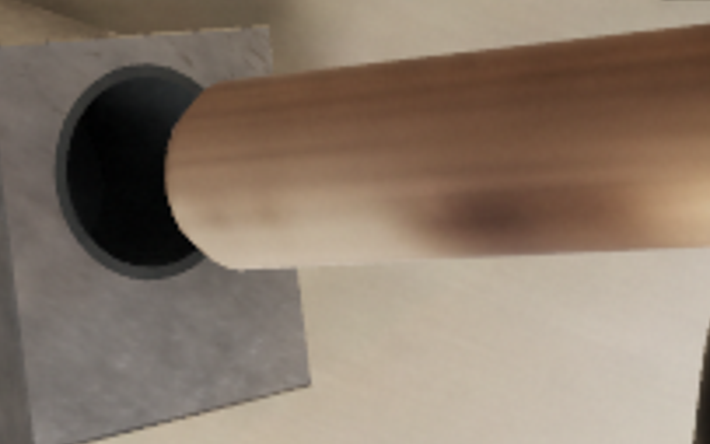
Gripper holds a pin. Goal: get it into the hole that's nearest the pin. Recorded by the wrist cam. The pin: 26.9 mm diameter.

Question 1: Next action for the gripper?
Swing the pin's tail end 14 deg toward the viewer, pivoting on its leading end. Move the pin 2 mm toward the top of the picture. Then slide it straight in.
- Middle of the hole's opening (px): (151, 171)
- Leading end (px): (217, 176)
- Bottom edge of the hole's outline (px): (159, 266)
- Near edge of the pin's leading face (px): (160, 182)
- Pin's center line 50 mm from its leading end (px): (516, 151)
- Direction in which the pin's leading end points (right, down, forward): [-0.86, 0.09, 0.51]
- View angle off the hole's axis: 33 deg
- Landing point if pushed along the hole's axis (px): (149, 182)
